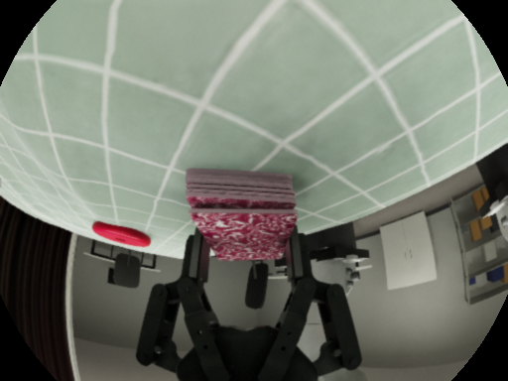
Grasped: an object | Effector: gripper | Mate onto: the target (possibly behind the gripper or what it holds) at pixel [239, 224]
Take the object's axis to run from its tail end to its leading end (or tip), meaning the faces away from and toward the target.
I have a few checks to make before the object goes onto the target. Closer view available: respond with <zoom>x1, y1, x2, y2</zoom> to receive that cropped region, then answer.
<zoom>190, 50, 420, 280</zoom>
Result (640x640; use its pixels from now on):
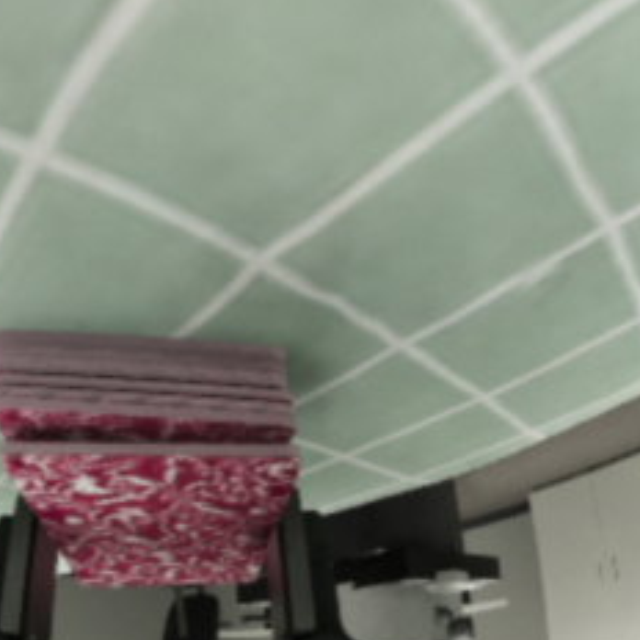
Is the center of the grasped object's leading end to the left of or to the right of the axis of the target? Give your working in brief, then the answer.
Leading end at [158, 527], target at [138, 486]
Gap along the axis ≈ 9.8 mm
Pushed straight on, it lands at [159, 490]
Its miss has a component of 20.9 px right
Scale that way ≈ 3.89 px/mm
Offset = 20.9 / 3.89 = 5.4 mm
Answer: right
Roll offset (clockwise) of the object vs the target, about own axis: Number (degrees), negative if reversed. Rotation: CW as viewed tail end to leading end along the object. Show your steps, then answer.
Across its leading end, its midline runs from [47, 525] to [272, 524]
Matched to the target, that would run from [44, 520] to [269, 529]
So it's rolled about 7° counterclockwise
Answer: -7
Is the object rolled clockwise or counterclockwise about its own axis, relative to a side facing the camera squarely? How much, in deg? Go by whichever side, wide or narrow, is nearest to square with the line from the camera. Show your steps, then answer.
Across its leading end, its midline runs from [47, 525] to [272, 524]
Square to the camera, that would run from [45, 522] to [271, 527]
So it's rolled about 4° counterclockwise
Answer: counterclockwise, 4 degrees
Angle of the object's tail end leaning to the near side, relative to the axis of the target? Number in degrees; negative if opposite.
9
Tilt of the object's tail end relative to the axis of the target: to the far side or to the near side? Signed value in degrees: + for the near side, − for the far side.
9
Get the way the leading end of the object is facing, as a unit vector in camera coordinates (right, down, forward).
[0.00, -0.81, 0.59]
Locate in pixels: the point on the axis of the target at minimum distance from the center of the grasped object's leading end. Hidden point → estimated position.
[137, 523]
